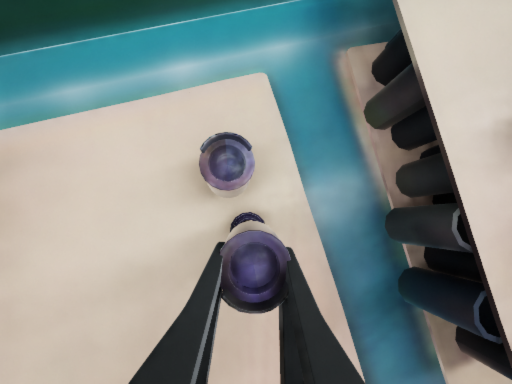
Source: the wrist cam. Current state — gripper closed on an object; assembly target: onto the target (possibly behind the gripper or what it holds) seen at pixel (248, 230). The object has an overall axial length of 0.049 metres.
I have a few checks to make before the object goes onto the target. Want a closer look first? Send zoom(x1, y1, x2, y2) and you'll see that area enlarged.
zoom(200, 180, 310, 290)
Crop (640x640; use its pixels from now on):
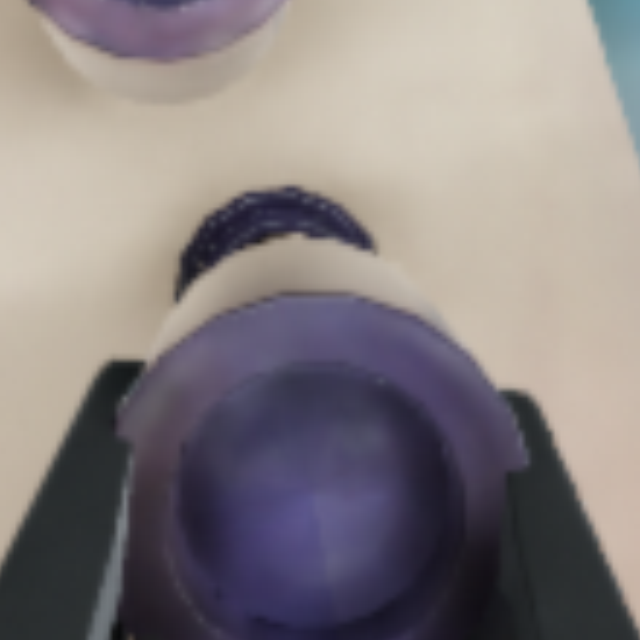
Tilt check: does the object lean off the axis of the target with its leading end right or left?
Right
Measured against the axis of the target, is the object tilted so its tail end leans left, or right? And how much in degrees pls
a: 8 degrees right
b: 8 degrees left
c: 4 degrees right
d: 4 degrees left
d
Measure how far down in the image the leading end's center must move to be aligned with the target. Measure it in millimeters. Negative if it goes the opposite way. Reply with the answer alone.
-8.4
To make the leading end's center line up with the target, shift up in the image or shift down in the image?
Up
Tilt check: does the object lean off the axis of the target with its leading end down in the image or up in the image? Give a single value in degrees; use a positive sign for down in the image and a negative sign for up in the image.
-5
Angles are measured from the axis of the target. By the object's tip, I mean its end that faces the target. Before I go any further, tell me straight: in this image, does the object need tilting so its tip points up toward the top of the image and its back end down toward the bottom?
No
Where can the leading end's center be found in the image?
(302, 389)
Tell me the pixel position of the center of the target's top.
(283, 295)
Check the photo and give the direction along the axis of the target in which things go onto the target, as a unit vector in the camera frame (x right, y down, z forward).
[-0.10, 0.12, 0.99]
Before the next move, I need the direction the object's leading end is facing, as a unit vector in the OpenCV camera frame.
[-0.04, 0.03, 1.00]
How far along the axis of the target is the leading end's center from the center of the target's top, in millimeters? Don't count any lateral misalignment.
Can't tell exactly when looking along the axis: roughly 16 to 33 mm. A side view would settle it.
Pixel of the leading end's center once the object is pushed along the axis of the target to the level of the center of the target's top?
(287, 370)
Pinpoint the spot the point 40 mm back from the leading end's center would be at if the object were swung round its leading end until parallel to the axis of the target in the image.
(351, 452)
